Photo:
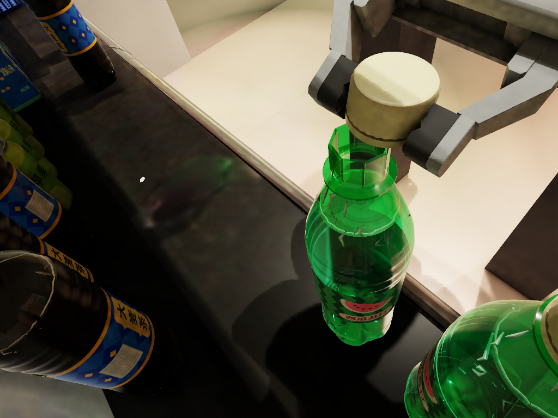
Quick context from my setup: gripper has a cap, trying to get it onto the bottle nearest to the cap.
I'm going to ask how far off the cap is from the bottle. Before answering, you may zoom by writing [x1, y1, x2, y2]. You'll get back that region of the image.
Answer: [290, 20, 460, 190]
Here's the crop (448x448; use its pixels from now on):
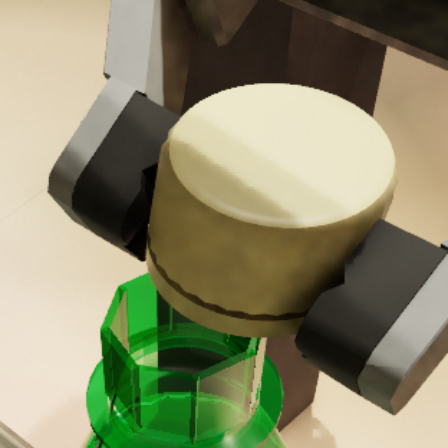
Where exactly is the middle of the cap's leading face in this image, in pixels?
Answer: (251, 258)
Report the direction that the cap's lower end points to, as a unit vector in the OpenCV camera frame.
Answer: [0.07, 0.51, 0.86]
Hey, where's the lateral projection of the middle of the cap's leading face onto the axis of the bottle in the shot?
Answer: (185, 282)
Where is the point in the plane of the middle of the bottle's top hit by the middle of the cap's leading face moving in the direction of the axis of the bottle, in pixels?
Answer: (247, 295)
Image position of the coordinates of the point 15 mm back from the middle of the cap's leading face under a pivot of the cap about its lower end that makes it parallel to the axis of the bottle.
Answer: (259, 171)
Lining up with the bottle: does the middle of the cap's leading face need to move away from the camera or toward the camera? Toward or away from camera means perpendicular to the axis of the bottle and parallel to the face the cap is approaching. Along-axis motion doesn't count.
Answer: Toward
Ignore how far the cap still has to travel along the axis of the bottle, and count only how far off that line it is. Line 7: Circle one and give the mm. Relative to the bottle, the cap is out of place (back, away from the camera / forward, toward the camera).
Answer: Back, away from the camera, 4.9 mm
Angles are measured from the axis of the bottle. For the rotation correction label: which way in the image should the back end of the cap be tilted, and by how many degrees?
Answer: Left, 7°
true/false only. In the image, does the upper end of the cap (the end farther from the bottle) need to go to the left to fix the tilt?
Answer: true
